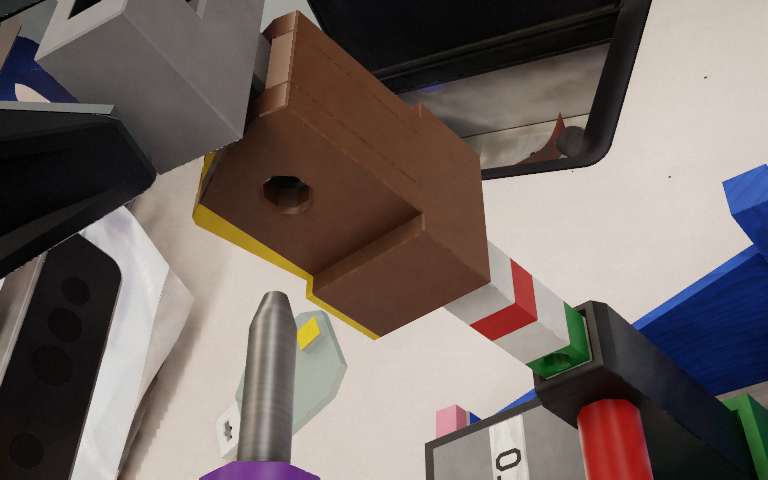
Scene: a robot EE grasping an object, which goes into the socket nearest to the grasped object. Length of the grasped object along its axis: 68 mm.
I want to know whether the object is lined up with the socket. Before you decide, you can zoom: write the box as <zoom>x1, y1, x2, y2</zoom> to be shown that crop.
<zoom>40, 40, 480, 480</zoom>
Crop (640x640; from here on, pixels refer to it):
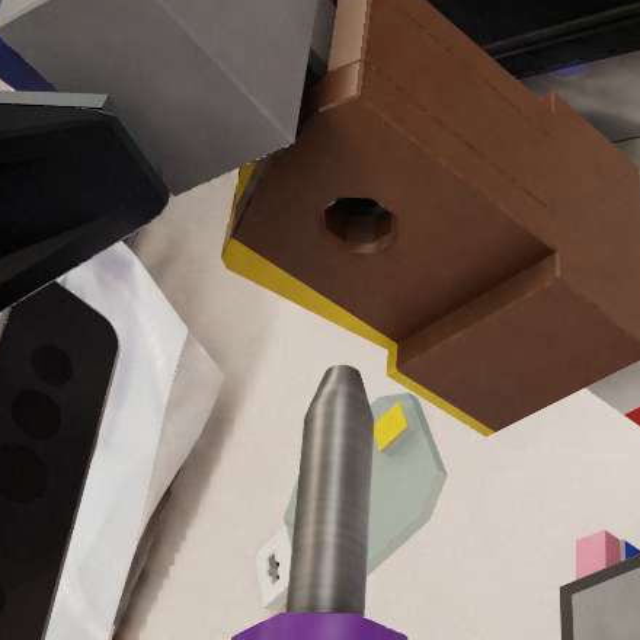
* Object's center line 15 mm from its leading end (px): [333, 500]

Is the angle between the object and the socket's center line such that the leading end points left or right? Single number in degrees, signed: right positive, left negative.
-1
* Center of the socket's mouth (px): [357, 225]
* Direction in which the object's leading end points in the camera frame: [-0.02, -0.76, 0.65]
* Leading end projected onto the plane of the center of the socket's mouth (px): [357, 236]

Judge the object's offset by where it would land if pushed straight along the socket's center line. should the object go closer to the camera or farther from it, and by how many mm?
closer to the camera, 2 mm

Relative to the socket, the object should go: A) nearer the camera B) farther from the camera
A
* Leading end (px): [342, 373]
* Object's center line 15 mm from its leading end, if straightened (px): [329, 500]
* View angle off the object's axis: 54 deg
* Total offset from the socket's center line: 2 mm
